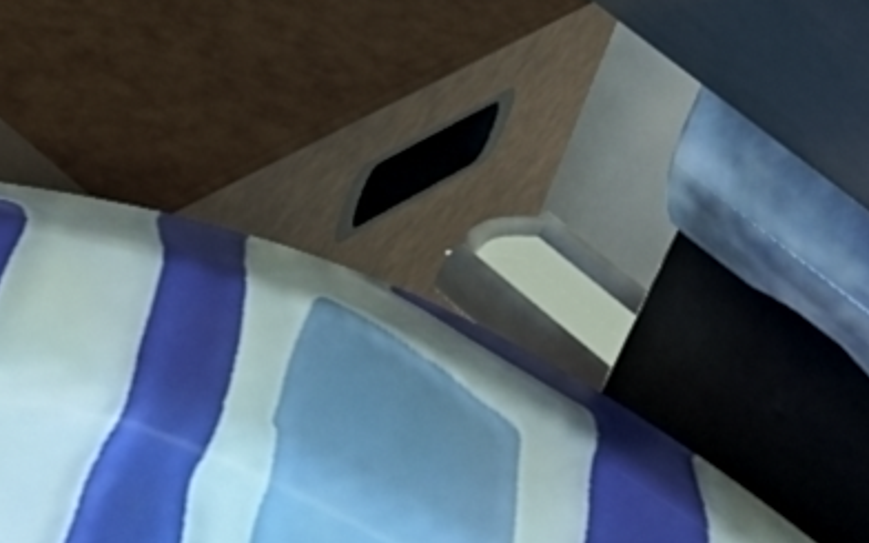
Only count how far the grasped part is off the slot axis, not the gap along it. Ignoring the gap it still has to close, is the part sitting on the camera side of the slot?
Yes

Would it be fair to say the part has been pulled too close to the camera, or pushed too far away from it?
pulled

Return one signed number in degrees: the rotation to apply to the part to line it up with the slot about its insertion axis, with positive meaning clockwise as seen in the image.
-11

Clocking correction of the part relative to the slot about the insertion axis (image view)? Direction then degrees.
CCW 11 deg

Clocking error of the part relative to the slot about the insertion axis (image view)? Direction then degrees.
CW 11 deg
